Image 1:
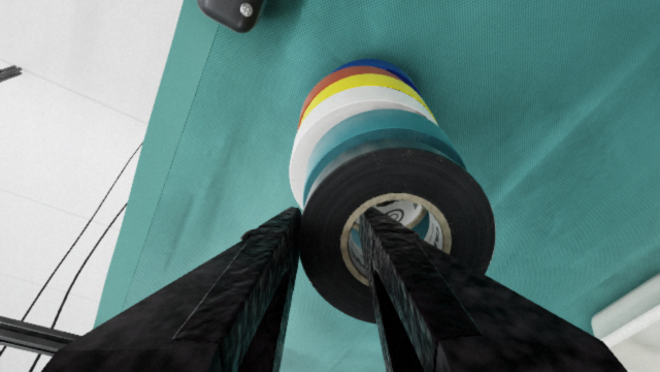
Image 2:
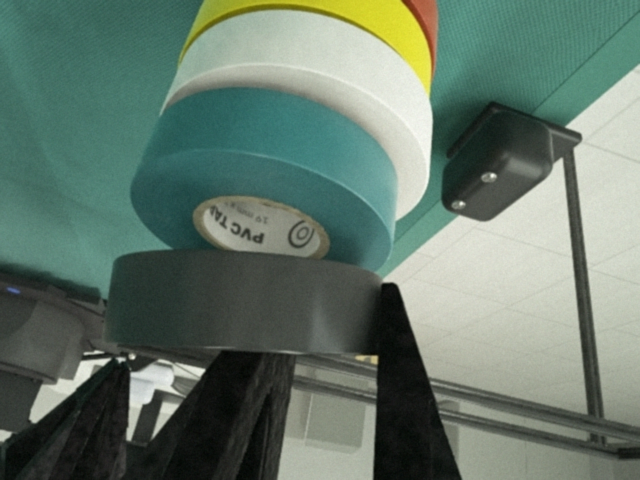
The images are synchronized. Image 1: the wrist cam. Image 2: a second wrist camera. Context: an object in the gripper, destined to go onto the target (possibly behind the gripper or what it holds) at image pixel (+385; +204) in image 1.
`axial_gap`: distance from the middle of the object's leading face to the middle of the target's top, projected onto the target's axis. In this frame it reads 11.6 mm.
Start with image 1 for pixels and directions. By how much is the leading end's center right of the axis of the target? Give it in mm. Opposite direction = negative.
0

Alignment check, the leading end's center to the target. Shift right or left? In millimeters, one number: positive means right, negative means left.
0

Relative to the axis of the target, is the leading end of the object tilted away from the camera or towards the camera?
away

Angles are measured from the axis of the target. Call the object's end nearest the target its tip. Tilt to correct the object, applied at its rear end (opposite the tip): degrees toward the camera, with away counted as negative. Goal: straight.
-17°

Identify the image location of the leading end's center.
[388, 222]

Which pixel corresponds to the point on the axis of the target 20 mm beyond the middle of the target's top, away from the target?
[393, 237]

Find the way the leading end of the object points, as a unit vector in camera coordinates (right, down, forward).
[0.05, -0.30, 0.95]

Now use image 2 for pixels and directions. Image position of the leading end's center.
[253, 274]

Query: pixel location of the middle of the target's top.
[261, 235]

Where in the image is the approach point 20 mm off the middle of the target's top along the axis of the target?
[244, 304]

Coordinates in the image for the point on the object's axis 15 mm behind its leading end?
[248, 333]

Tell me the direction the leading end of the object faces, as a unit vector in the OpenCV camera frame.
[0.05, -0.98, 0.21]

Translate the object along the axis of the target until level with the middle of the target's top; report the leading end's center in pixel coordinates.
[262, 235]

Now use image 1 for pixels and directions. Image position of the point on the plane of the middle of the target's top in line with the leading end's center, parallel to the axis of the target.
[384, 204]

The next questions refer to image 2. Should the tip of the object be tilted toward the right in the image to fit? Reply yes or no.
yes

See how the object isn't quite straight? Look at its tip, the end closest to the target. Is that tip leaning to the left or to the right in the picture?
Left
